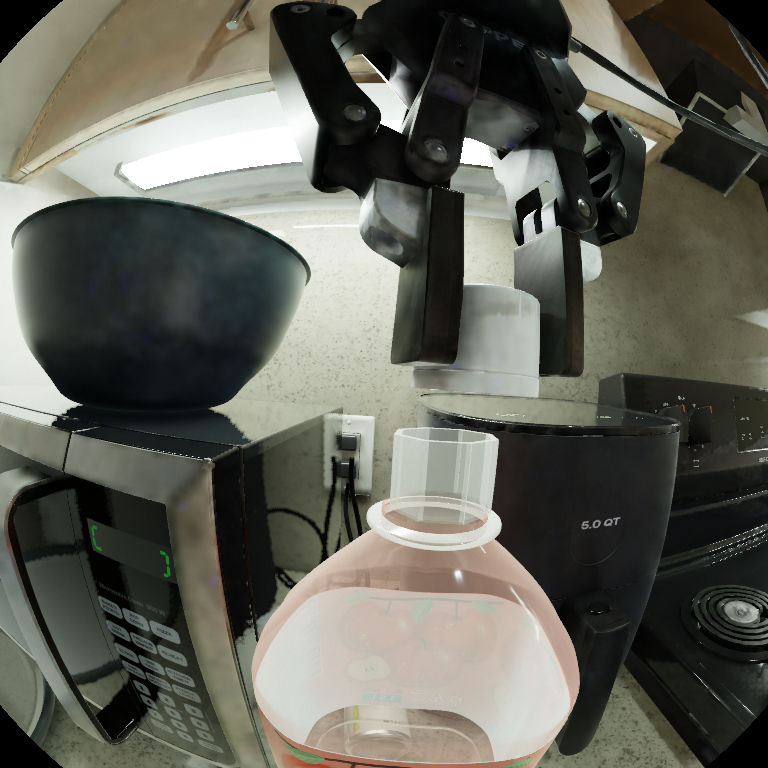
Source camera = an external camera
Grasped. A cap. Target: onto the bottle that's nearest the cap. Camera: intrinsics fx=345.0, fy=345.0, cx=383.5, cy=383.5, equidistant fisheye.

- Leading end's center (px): [474, 393]
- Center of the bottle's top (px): [446, 434]
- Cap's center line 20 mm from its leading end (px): [479, 311]
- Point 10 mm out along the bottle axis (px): [449, 391]
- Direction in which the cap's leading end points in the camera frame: [-0.08, 1.00, 0.01]
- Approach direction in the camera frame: [-0.05, 1.00, 0.00]
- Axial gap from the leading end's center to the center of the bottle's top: 10.0 mm
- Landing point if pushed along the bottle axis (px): [472, 434]
